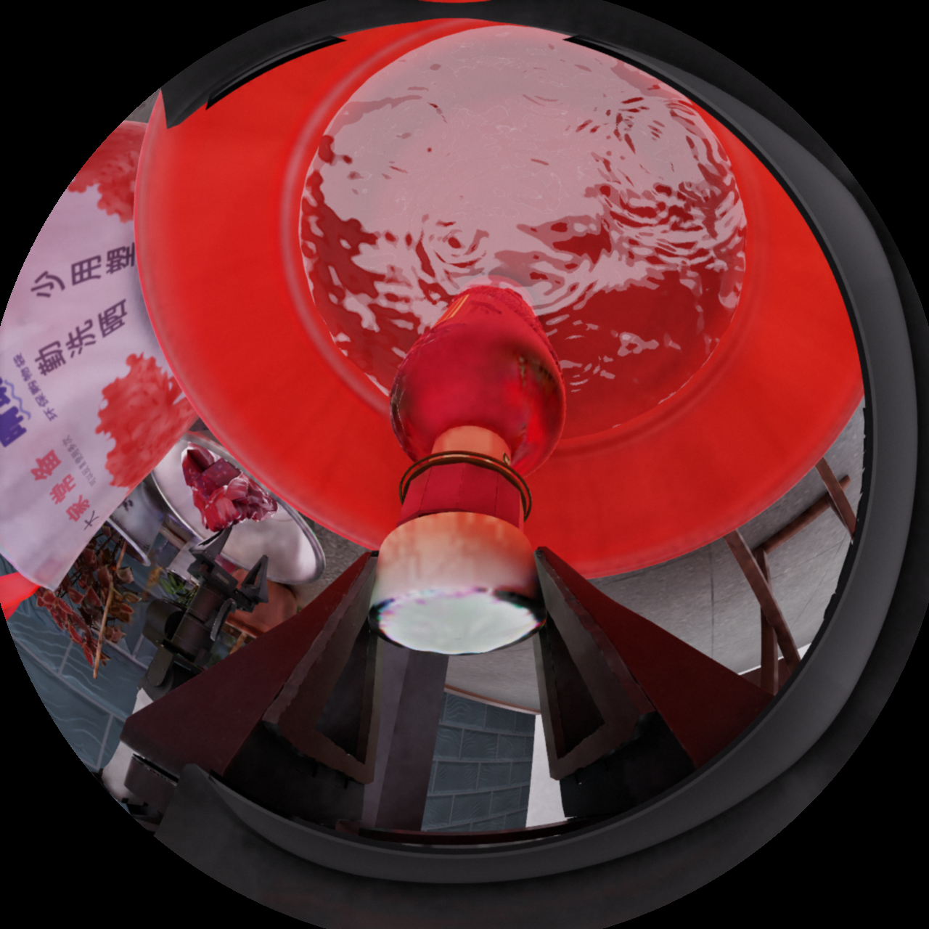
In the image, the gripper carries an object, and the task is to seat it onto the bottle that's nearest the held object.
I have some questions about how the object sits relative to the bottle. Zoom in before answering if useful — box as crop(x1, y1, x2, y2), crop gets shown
crop(330, 480, 560, 710)
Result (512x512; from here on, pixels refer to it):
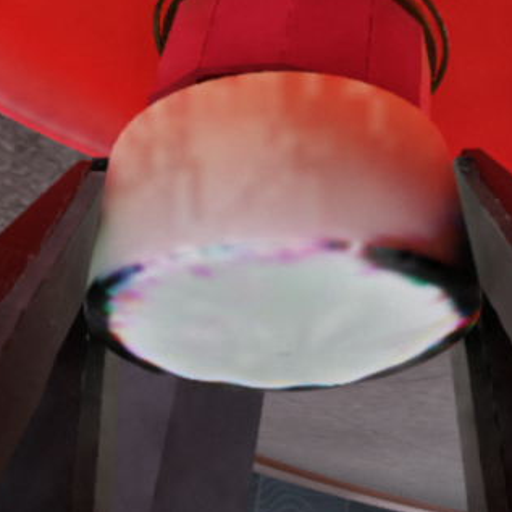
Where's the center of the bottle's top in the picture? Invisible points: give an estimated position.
x=282, y=157
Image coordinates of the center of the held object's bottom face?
x=279, y=182
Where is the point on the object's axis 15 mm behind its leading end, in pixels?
x=281, y=281
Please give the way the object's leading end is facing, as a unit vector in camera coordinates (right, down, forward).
[-0.03, -0.64, 0.77]
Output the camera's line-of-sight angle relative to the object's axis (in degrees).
56.1
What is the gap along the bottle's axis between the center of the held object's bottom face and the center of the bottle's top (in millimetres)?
4
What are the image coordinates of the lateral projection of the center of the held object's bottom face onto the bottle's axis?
x=278, y=183
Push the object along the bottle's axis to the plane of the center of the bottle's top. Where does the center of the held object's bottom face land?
x=283, y=156
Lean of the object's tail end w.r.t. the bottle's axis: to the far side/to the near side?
Near side
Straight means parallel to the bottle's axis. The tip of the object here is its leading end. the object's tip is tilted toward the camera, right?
no
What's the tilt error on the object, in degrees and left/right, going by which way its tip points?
8.3° left
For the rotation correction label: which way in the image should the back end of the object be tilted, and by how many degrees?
Left, 8.3°
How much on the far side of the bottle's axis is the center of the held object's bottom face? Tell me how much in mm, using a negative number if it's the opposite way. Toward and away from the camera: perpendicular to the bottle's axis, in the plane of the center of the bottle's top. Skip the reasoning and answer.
0
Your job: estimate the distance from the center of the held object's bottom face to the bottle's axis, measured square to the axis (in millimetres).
0
